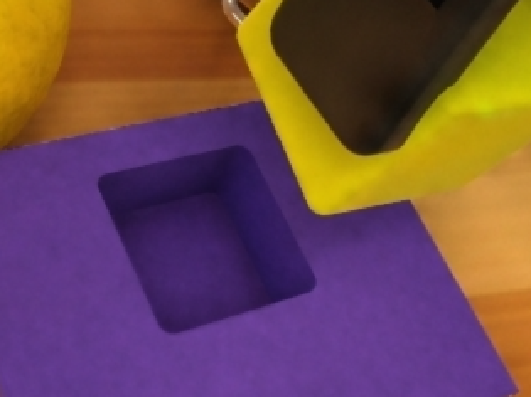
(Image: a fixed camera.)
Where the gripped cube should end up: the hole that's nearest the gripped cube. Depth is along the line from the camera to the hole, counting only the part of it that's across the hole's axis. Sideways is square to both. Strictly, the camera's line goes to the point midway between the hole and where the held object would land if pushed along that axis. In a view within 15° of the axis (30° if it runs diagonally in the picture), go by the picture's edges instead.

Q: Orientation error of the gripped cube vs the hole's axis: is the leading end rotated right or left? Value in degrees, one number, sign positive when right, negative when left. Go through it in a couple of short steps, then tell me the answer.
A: Leading end at [347, 114]
10 mm back along its center line: [390, 76]
If it were straight, that would be at [379, 70]
The difference has a component of 12.6 px right
At about 7.59 px/mm, that's 12.6 / 7.59 = 1.7 mm
Its top leans asin(1.7 / 10) = 10° that way, so its leading end points left
Answer: -10

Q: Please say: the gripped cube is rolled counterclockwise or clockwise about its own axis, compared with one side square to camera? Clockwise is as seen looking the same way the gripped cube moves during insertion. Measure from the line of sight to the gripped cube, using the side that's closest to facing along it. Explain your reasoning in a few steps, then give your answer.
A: Across its leading end, its midline runs from [307, 27] to [389, 206]
Square to the camera, that would run from [278, 36] to [415, 191]
So it's rolled about 24° clockwise
Answer: clockwise
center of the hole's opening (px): [208, 233]
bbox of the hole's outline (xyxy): [93, 143, 321, 337]
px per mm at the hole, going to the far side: 4.9
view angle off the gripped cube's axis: 49°
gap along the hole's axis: 38.8 mm
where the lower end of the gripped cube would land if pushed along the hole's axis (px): [251, 245]
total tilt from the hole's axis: 10°
